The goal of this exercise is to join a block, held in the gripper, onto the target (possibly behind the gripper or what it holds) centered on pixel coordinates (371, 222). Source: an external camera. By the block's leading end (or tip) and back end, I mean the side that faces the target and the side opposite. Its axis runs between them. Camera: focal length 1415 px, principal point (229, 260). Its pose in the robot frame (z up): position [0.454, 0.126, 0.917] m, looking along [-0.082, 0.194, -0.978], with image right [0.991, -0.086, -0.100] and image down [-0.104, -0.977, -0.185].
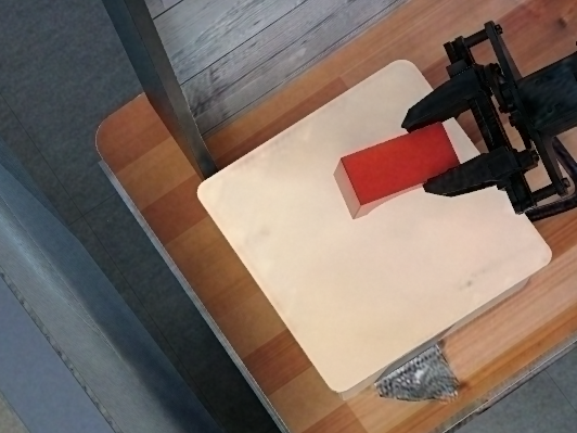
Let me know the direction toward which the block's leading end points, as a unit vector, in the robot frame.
[-0.19, -0.04, -0.98]
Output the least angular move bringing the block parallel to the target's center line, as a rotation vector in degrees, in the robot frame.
[3, -11, 0]
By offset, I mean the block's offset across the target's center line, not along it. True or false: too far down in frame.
False
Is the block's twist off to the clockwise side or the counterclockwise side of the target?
clockwise
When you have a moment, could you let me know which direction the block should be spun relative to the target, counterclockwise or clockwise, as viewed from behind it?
Counterclockwise
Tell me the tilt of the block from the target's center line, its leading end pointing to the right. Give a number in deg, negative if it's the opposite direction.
-10.4
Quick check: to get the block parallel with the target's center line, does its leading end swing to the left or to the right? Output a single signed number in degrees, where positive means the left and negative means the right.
-10.4
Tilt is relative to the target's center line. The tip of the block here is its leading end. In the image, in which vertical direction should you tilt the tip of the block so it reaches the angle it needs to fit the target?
Up
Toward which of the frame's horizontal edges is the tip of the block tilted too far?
Toward the bottom edge
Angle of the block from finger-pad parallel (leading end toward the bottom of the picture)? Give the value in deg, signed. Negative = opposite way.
1.5
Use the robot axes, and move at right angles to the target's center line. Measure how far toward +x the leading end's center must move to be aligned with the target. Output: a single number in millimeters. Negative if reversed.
-13.0
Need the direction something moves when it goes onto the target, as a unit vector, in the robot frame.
[0.00, 0.00, -1.00]
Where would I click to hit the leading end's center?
(391, 179)
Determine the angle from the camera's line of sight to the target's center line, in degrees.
12.2 degrees
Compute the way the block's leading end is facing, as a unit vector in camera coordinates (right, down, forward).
[-0.08, 0.24, 0.97]
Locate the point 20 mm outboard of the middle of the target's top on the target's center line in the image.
(371, 215)
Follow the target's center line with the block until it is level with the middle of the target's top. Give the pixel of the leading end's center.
(390, 197)
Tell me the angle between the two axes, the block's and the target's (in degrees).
11.0 degrees
